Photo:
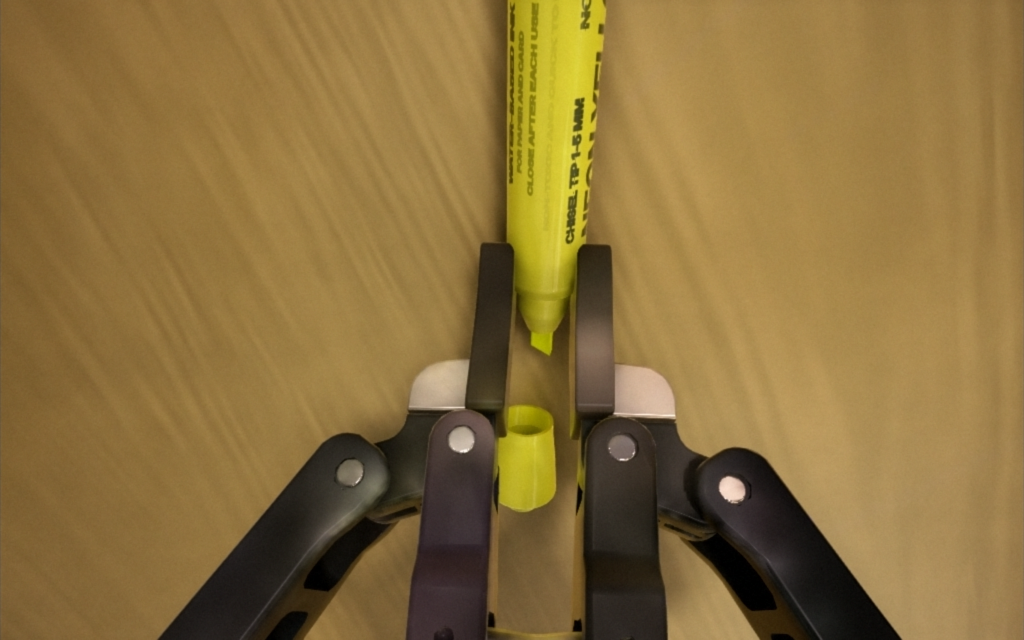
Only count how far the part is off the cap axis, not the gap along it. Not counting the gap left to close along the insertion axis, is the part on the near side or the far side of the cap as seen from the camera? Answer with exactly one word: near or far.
near

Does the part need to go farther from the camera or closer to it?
Farther from the camera, by 3.1 mm.

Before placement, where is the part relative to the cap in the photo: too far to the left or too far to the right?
It's too far to the right.

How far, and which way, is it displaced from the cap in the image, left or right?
4.0 mm right

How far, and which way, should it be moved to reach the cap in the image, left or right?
4.0 mm left

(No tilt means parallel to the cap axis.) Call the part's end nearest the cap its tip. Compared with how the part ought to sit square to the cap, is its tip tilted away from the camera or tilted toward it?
Away from the camera

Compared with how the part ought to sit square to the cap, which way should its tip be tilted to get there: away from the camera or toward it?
Toward it
